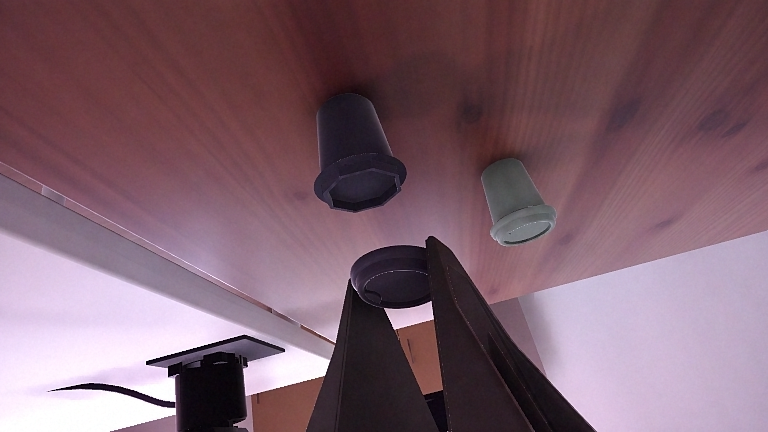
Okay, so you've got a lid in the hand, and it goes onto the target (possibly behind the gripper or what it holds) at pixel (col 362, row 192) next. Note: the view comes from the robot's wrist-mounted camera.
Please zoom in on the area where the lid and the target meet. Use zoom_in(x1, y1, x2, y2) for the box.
zoom_in(290, 140, 500, 350)
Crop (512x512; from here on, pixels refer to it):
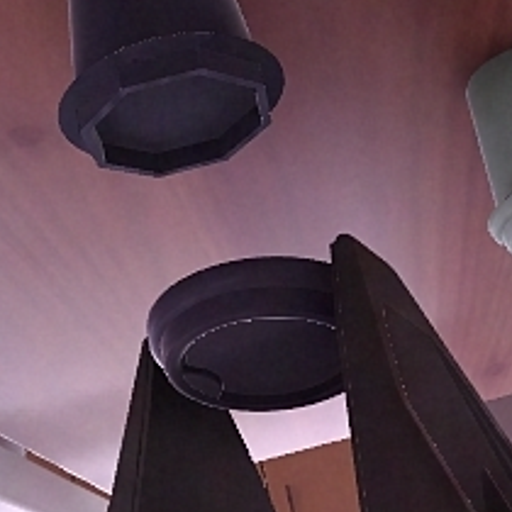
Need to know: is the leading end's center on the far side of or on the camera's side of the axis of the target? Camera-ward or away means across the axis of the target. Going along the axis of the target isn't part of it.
far side
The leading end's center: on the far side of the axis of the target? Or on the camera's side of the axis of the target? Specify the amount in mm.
far side, 12 mm
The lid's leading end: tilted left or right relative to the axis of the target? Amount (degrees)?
right, 9°
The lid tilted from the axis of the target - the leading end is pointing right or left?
right
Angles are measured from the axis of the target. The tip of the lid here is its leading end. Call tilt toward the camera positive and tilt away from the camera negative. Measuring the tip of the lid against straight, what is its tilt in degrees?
-12°
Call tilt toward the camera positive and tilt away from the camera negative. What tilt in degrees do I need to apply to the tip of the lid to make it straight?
+12°
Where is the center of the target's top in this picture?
(177, 128)
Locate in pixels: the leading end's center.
(266, 323)
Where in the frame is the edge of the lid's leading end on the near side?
(256, 256)
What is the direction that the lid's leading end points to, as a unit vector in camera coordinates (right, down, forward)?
[-0.04, -0.78, 0.62]
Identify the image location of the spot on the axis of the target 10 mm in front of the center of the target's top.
(190, 184)
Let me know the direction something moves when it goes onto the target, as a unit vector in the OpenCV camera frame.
[-0.21, -0.87, 0.45]
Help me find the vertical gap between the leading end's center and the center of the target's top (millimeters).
30 mm
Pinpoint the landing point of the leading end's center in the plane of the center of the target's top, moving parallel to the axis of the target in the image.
(224, 156)
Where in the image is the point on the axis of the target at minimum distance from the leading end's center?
(217, 304)
